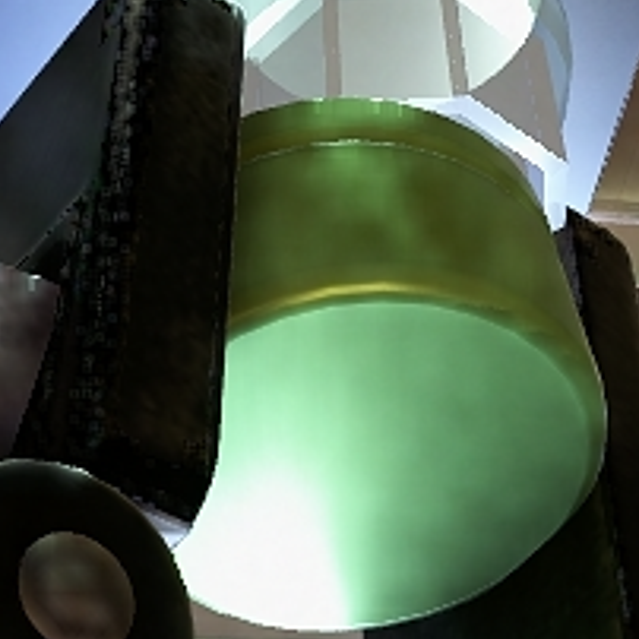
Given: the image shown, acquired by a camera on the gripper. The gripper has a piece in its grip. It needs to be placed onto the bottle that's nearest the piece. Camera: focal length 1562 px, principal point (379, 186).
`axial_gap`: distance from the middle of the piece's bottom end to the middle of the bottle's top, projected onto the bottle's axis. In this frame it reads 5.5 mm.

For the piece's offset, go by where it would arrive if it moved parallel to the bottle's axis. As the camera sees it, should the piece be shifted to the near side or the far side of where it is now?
the far side
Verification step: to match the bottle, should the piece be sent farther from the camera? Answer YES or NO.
YES
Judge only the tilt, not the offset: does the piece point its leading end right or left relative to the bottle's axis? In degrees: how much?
5° left
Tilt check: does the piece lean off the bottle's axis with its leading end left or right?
left
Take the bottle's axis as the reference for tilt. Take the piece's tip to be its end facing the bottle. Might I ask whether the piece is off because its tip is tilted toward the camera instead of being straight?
No
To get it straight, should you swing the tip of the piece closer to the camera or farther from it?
closer
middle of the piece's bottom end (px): (331, 283)
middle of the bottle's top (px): (402, 223)
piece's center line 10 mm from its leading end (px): (349, 398)
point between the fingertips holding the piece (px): (316, 188)
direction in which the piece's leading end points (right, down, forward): [-0.12, -0.59, 0.80]
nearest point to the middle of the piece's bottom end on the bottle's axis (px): (408, 286)
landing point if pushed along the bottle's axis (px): (329, 220)
